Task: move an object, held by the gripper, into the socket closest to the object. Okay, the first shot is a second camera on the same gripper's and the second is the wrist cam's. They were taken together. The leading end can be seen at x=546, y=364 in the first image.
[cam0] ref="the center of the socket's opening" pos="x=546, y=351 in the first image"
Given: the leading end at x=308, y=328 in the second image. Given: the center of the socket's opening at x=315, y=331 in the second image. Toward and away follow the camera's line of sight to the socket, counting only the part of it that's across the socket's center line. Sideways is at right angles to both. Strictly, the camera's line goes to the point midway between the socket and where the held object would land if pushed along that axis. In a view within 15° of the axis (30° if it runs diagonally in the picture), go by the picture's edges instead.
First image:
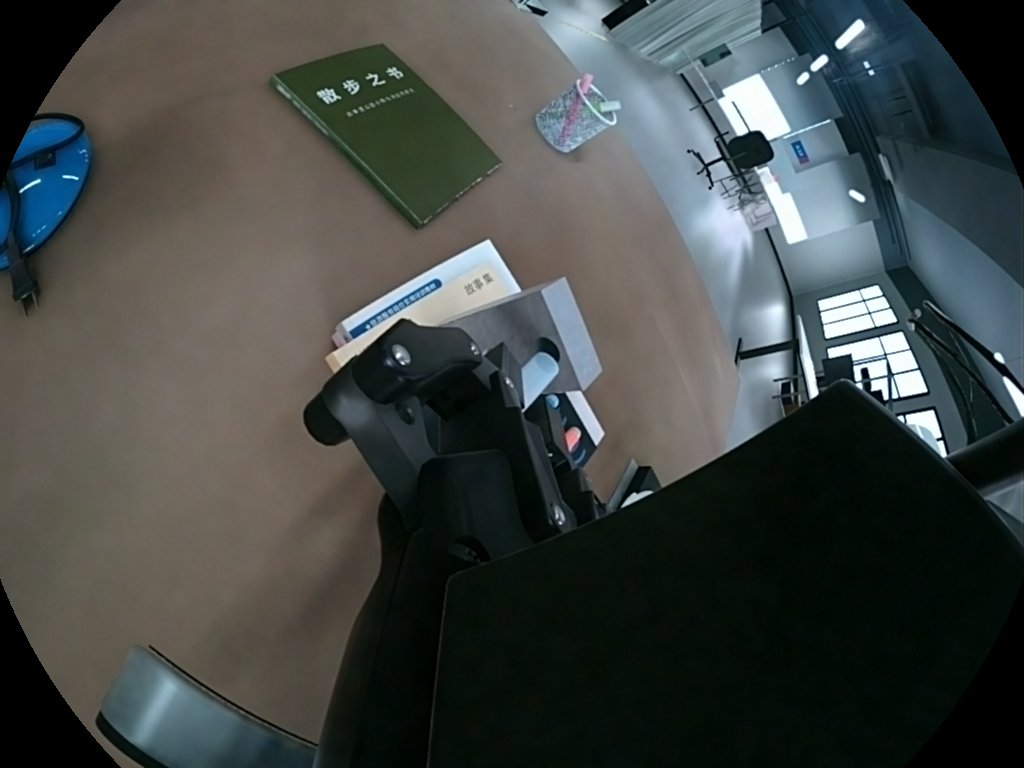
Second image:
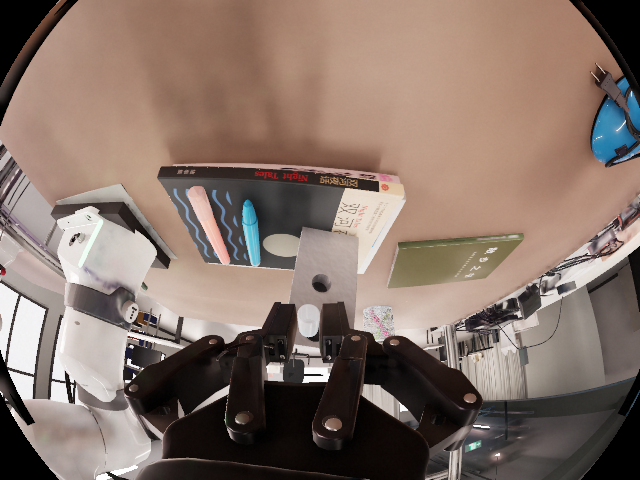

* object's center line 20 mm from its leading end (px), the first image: x=524, y=387
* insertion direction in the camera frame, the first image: [0.61, -0.50, 0.62]
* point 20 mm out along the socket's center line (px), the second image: x=319, y=326
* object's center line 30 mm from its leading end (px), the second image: x=308, y=315
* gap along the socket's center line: 2.0 mm
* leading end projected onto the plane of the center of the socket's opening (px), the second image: x=308, y=328
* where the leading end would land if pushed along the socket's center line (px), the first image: x=548, y=362
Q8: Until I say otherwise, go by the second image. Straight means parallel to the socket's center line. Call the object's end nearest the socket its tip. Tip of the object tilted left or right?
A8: Right
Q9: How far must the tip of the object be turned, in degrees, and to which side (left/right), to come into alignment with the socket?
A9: 7 degrees, left
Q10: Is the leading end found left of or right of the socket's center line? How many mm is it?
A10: left, 6.0 mm
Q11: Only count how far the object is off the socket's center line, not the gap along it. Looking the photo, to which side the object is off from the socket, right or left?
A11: Left
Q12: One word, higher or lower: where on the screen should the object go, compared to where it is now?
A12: lower
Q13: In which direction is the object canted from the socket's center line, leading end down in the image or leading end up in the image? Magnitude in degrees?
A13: down, 6°
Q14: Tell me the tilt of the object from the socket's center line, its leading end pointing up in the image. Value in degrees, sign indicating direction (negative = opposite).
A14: -6
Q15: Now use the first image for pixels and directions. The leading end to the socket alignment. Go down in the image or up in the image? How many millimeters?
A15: up, 5.2 mm
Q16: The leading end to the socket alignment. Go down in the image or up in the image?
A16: up
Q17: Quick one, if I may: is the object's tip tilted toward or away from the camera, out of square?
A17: Toward
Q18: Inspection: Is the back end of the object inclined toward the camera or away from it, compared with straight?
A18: The back end is inclined 8° away from the camera.
